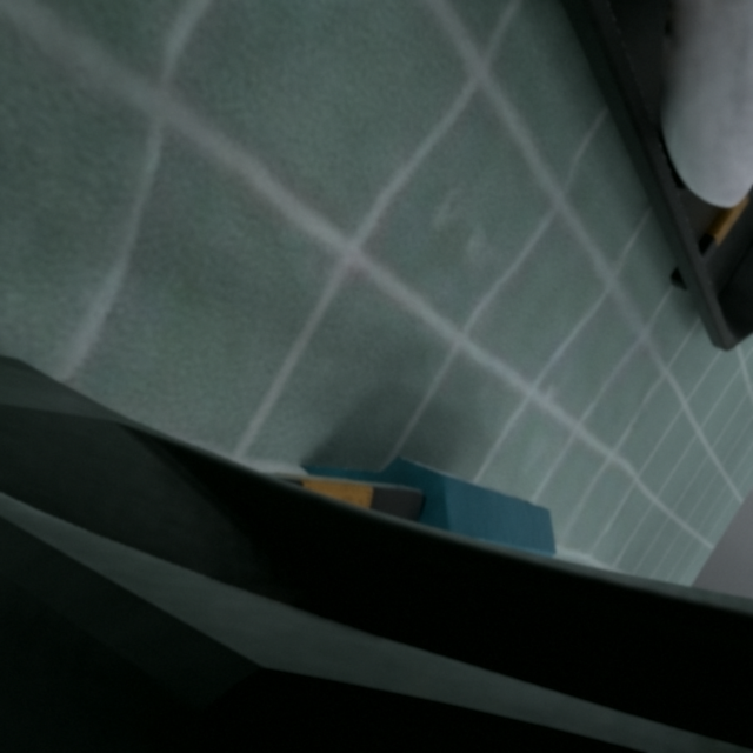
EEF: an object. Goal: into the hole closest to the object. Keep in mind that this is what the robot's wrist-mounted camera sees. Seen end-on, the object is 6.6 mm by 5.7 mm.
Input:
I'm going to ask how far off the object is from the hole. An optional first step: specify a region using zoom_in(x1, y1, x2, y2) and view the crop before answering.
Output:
zoom_in(320, 430, 450, 560)
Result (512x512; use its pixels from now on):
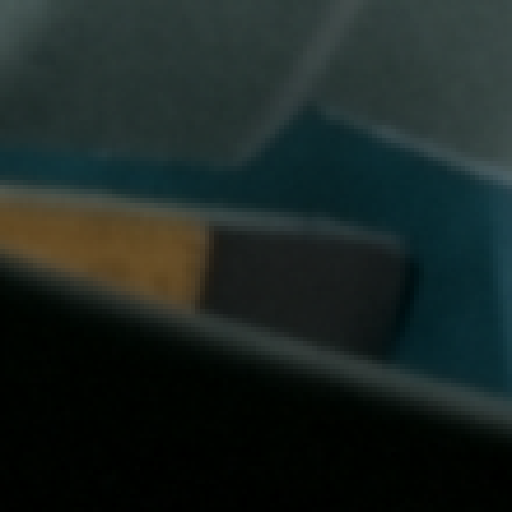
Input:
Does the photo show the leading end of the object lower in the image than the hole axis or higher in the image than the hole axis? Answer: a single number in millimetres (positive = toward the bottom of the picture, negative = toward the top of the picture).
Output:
-1.0
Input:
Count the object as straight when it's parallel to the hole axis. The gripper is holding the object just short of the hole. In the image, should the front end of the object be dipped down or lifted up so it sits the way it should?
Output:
down
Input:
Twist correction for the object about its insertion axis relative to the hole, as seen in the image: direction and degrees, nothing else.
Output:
clockwise 8°
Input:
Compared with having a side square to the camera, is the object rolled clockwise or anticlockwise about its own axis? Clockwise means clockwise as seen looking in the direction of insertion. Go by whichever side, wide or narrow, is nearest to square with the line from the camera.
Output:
clockwise
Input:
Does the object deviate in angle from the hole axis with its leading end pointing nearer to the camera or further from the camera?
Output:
further
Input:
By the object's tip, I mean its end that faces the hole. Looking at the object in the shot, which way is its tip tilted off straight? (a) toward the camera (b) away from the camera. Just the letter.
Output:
b
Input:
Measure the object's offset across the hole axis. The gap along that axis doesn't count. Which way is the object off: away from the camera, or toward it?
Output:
toward
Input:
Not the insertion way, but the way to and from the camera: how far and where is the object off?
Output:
2.5 mm too close to the camera
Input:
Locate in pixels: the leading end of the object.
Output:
(344, 302)
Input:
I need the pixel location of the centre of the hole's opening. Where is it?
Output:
(325, 321)
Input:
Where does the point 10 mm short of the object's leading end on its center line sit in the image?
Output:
(232, 296)
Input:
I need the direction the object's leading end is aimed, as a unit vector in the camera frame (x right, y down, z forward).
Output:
[0.48, 0.16, 0.86]
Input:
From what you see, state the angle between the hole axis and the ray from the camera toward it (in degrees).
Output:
29
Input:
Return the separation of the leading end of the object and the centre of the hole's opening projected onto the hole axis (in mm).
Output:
3.4
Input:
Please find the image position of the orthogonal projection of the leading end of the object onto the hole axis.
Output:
(288, 313)
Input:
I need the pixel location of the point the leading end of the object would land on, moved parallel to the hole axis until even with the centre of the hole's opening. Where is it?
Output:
(379, 310)
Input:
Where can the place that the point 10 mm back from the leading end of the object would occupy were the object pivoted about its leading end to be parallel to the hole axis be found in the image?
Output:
(227, 275)
